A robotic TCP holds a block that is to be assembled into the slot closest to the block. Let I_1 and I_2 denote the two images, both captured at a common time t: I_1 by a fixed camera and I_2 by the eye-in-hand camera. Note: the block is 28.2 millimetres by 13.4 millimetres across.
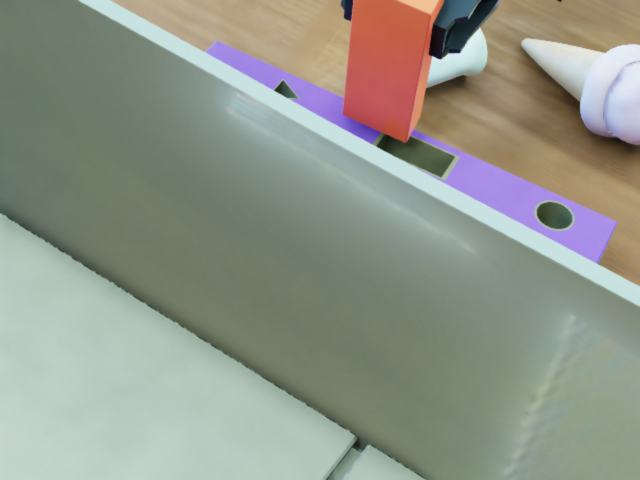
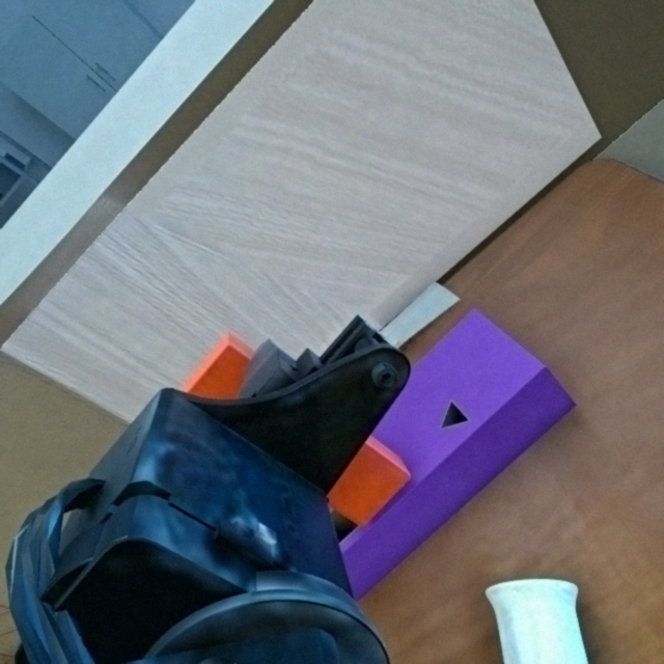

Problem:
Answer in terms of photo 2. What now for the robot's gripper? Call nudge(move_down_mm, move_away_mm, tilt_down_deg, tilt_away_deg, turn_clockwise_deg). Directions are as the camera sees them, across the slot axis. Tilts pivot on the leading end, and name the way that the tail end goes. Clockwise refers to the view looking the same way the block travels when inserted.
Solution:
nudge(13.4, 14.7, 6, -17, 2)
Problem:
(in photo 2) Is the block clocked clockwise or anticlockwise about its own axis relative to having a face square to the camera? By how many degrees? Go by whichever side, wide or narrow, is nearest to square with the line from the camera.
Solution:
20° clockwise
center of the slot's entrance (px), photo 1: [415, 152]
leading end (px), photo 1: [381, 116]
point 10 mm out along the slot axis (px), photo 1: [420, 133]
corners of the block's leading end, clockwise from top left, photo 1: [356, 89], [420, 117], [406, 143], [341, 115]
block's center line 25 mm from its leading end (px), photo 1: [386, 82]
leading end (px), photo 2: [382, 492]
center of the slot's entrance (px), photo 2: [349, 514]
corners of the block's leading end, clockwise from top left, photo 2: [401, 457], [412, 476], [362, 528], [355, 506]
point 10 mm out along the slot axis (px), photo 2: [334, 507]
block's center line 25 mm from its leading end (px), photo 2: [336, 460]
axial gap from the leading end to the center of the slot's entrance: 4 mm
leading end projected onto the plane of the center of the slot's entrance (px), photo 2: [388, 495]
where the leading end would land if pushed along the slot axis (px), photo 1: [379, 123]
